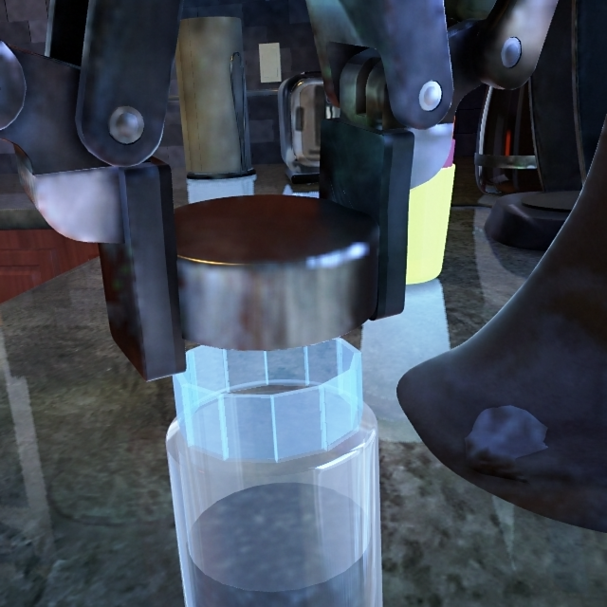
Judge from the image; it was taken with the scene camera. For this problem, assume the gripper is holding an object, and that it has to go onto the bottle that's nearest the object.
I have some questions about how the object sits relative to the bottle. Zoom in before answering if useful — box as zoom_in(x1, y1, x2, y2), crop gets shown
zoom_in(90, 110, 440, 460)
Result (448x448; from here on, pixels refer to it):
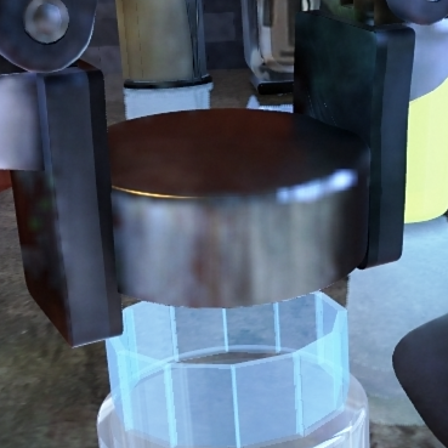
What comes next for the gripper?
Tilt the object's top 2.1° left and 7.7° away from the camera, pivoting on its lower end. Then push it straight on.
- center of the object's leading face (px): (223, 245)
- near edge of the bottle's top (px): (230, 368)
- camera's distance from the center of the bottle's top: 14.0 cm
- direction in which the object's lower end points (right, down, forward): [0.01, 0.92, 0.40]
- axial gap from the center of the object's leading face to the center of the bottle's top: 11.9 mm
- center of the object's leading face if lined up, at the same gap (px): (221, 245)
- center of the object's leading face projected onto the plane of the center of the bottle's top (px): (228, 319)
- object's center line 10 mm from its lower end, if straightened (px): (218, 179)
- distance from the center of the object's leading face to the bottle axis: 0.2 mm
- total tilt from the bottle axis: 8.0°
